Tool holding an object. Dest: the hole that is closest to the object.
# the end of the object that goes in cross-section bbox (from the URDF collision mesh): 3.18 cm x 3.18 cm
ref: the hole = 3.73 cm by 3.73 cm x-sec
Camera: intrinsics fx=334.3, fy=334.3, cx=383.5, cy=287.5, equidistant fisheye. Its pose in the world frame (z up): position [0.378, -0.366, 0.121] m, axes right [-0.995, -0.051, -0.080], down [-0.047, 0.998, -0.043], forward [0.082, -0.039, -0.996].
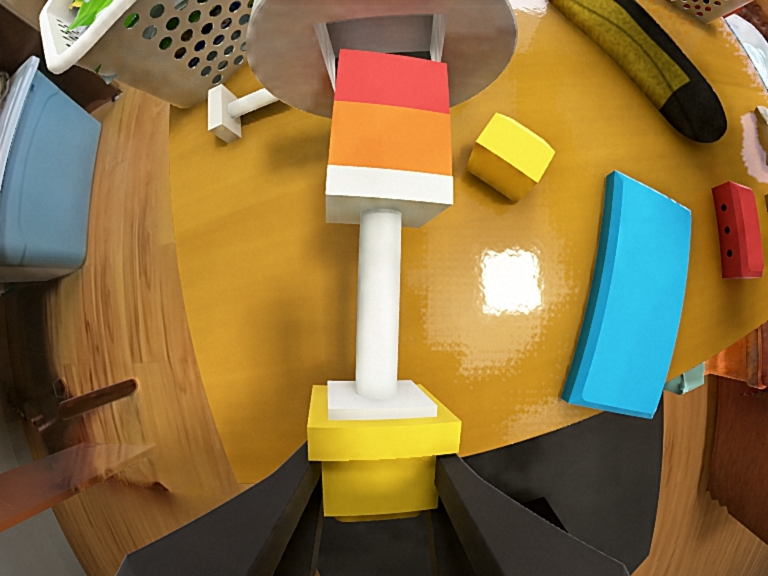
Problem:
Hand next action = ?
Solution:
Swing the object's back end 6 degrees right, pivoting on its leading end. Roll it 12 degrees counterclockwise, as seen from its back end. Move the object 8.2 mm to the near side. Then push it straight in.
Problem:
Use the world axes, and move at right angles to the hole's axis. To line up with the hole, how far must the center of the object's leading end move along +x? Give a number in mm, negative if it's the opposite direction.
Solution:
-0.5
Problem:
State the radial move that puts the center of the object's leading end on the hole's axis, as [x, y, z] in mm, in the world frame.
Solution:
[-0.5, -0.1, 8.2]
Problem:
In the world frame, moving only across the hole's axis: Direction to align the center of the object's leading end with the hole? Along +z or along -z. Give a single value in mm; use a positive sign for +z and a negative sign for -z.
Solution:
8.2
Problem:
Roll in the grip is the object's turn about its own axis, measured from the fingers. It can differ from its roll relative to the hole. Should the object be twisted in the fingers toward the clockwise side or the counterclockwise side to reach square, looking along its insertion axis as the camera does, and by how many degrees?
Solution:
the counterclockwise side, 9 degrees
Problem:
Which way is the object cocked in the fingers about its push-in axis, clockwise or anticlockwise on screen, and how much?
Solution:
clockwise, 9°
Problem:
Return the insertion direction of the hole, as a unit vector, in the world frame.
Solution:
[0.12, -0.99, 0.00]
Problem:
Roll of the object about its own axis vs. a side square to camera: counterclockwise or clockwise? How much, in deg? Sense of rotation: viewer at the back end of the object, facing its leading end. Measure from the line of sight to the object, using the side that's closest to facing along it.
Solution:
9 degrees clockwise
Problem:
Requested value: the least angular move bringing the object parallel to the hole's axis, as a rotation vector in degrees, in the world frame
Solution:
[1, 0, 6]
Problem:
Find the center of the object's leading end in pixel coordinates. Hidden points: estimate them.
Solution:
(385, 83)
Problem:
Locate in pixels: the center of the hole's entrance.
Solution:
(383, 57)
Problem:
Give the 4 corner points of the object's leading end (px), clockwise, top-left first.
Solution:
(340, 49), (446, 63), (419, 112), (335, 104)
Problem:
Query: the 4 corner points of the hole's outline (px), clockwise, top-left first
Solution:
(313, 24), (447, 14), (436, 87), (335, 94)
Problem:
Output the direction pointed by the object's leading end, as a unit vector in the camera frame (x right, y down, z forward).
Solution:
[0.03, -1.00, 0.03]
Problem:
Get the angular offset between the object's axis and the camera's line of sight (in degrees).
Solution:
54
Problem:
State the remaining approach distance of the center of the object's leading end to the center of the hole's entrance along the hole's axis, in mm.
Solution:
5.3 mm
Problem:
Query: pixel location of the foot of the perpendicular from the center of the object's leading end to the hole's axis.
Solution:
(384, 68)
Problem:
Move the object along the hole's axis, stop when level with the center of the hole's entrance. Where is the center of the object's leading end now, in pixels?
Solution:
(384, 72)
